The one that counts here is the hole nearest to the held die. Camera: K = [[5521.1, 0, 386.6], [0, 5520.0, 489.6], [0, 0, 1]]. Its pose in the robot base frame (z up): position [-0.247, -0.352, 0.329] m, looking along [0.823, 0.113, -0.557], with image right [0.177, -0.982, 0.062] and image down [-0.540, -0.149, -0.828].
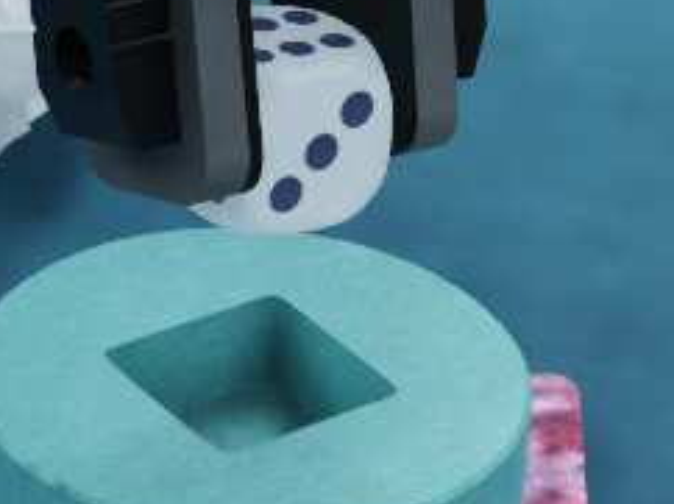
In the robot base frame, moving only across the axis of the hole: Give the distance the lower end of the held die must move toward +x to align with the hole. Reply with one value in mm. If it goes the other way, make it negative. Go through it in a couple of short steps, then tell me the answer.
Move to the right ≈ -0.9 mm, along [0.17, -0.99, 0.00]
Move away from the viewer ≈ 0.0 mm, along [0.99, 0.17, 0.00]
x: -0.9 × 0.17 + 0.0 × 0.99 = -0.2 mm
Answer: -0.2
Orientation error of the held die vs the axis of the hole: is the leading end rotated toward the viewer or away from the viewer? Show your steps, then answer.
If it were straight, the held die would be seen about 59° from end-on
It's seen about 65° from end-on
Its back end leans 65 - 59 = 6° away from the viewer, so its leading end points toward the viewer
Answer: Toward
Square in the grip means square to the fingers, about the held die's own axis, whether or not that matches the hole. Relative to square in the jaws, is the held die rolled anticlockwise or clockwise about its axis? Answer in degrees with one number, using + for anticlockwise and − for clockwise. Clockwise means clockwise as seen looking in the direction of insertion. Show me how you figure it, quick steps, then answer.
Across its leading end, its midline runs from (194,219) to (342,185)
Square in the fingers, that would run from (196,220) to (340,183)
So it's rolled about 2° clockwise
Answer: -2
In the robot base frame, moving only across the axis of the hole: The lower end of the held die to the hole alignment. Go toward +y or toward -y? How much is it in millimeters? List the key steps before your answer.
Move to the right ≈ -0.9 mm, along [0.17, -0.99, 0.00]
Move away from the viewer ≈ 0.0 mm, along [0.99, 0.17, 0.00]
y: -0.9 × -0.99 + 0.0 × 0.17 = 0.9 mm
Answer: +y, 0.9 mm
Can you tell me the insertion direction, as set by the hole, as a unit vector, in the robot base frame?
[0.00, 0.00, -1.00]
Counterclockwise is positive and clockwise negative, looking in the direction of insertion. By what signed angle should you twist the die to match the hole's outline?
+3°
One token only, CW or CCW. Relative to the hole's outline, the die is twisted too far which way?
CW
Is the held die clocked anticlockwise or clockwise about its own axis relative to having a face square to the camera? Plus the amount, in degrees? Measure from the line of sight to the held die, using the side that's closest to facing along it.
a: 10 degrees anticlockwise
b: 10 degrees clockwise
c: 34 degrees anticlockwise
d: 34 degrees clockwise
c
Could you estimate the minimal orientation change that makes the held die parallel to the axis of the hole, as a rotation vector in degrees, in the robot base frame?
[2, -6, 0]
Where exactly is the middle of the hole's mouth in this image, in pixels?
(249,372)
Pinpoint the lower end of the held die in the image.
(269,202)
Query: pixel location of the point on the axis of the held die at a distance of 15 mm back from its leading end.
(275,63)
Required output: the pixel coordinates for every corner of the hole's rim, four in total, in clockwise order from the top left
(96,352), (276,292), (404,392), (222,456)
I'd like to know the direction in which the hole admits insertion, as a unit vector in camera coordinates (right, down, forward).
[-0.06, 0.83, 0.56]
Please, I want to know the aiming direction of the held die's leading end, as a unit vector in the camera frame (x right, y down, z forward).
[-0.05, 0.88, 0.46]
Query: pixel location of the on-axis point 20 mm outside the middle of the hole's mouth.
(259,203)
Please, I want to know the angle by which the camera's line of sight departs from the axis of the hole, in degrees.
57 degrees
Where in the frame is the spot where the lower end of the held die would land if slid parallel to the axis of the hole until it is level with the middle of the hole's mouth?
(259,373)
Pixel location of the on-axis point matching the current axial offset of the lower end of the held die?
(259,201)
